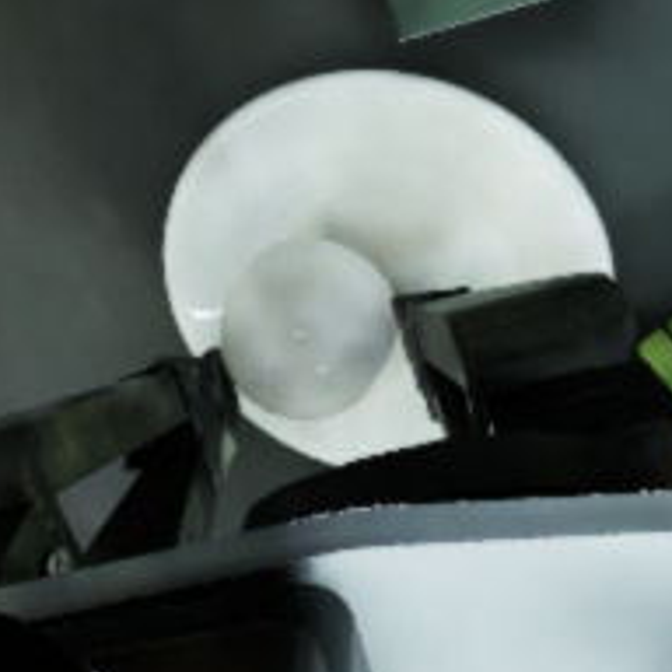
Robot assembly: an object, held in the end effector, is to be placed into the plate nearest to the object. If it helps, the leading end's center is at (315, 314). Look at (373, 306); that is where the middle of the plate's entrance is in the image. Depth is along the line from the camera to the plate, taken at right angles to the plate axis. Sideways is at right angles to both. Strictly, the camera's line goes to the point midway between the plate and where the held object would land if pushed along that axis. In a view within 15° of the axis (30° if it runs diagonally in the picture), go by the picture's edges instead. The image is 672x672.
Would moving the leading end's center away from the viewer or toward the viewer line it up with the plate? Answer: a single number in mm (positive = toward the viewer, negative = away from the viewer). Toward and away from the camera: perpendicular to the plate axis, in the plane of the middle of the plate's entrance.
7
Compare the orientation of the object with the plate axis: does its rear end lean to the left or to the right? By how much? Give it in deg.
Right, 2°
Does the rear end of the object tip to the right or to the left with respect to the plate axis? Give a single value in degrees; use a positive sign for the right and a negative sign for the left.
2
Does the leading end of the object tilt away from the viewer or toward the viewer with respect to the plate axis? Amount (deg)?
Away, 1°
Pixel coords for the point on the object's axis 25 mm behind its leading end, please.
(286, 377)
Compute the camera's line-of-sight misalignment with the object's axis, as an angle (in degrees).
33°
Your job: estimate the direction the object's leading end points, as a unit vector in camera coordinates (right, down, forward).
[0.16, -0.51, 0.84]
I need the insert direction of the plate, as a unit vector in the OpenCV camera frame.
[0.19, -0.51, 0.84]
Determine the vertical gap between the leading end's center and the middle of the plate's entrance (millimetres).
1 mm
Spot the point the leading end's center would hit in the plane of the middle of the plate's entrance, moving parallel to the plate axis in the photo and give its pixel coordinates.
(316, 311)
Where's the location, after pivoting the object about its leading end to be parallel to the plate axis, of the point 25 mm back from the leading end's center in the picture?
(282, 377)
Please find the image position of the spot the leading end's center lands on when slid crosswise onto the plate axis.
(372, 309)
